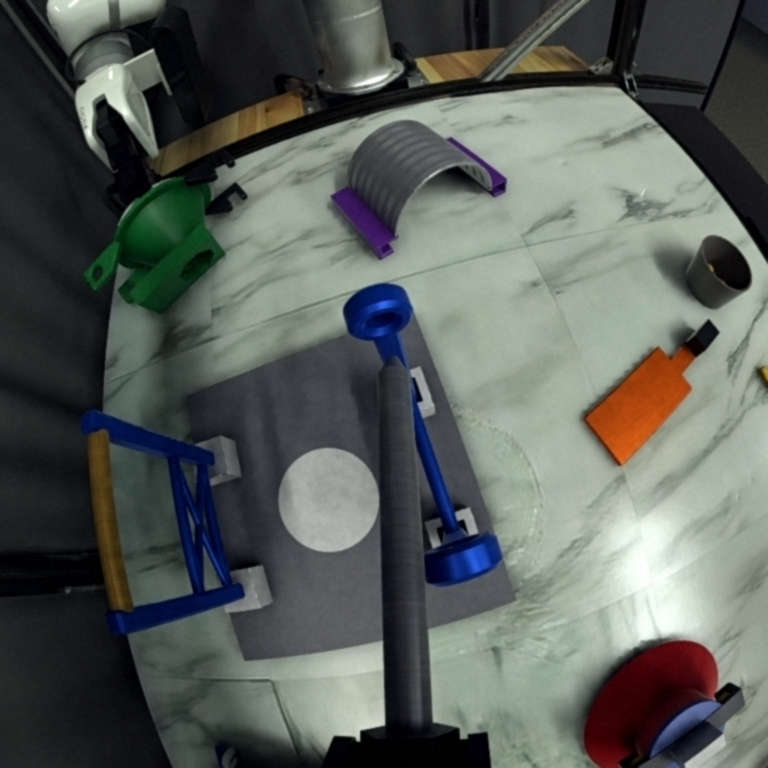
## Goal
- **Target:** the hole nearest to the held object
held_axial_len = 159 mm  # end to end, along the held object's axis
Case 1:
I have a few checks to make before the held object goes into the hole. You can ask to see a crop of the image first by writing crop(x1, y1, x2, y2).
crop(320, 280, 500, 460)
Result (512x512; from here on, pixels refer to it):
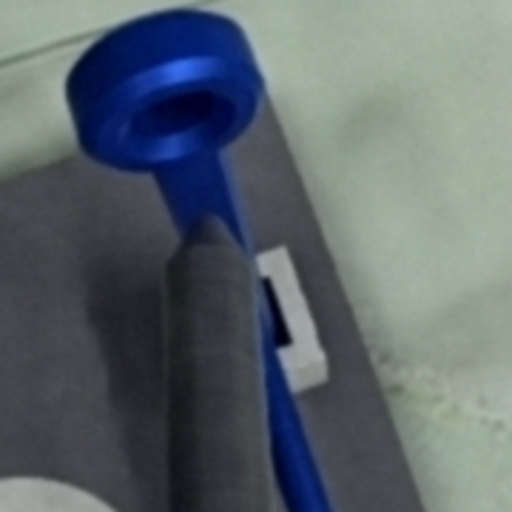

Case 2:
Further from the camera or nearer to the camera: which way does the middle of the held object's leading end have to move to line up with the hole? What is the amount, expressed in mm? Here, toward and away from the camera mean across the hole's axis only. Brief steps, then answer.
Leading end at (206, 222), hole at (177, 127)
Gap along the axis ≈ 15.5 mm
Pushed straight in, it lands at (173, 128)
Its miss has a component of 0.9 px nearer to the camera
Scale that way ≈ 3.39 px/mm
Offset = 0.9 / 3.39 = 0.3 mm
So: Further, 0.3 mm

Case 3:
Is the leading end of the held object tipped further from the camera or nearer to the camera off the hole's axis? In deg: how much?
Further, 21°

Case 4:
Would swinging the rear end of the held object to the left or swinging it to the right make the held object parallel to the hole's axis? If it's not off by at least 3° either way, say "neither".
Right
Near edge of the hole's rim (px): (167, 99)
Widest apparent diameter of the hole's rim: 115 px
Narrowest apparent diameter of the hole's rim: 55 px
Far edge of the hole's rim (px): (186, 153)
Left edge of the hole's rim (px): (121, 147)
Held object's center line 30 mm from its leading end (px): (215, 407)
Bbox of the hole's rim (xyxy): [121, 93, 231, 159]
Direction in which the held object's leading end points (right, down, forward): [-0.02, -0.77, 0.64]
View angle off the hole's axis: 61°
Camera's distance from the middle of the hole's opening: 15.7 cm
